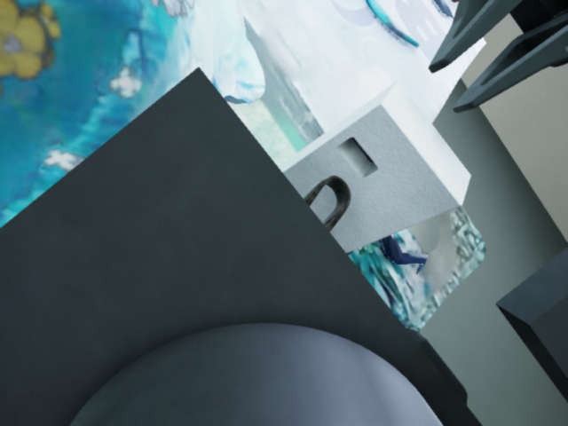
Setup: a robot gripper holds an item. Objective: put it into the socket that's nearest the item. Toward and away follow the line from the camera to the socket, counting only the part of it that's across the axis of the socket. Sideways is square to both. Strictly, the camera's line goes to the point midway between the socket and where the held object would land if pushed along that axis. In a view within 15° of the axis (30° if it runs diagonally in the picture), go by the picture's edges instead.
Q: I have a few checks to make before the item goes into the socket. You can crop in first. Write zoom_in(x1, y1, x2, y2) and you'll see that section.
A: zoom_in(270, 120, 410, 260)
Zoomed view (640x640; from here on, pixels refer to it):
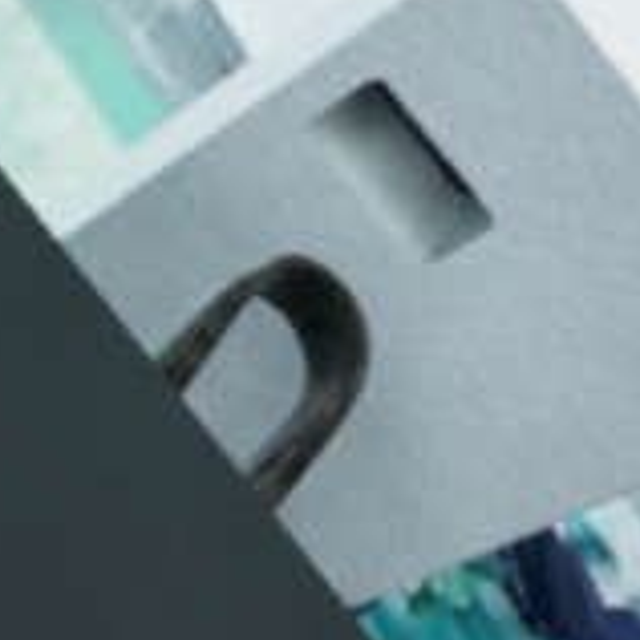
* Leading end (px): (321, 299)
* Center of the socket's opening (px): (399, 174)
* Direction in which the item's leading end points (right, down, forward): [0.54, -0.57, 0.62]
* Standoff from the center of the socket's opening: 24.3 mm
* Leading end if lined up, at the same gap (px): (319, 292)
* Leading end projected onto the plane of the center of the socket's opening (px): (401, 181)
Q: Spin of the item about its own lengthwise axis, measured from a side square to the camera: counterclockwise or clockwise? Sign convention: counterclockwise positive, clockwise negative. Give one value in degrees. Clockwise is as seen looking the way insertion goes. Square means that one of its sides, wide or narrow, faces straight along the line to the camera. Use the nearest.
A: -17.5
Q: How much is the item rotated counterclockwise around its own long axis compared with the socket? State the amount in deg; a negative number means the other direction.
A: -1.7
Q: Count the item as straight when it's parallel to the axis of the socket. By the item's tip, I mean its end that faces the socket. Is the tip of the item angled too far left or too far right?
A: Too far right
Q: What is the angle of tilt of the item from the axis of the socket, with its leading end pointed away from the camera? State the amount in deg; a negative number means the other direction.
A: -4.6
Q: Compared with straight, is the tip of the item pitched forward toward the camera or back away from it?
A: The tip is pitched forward toward the camera.
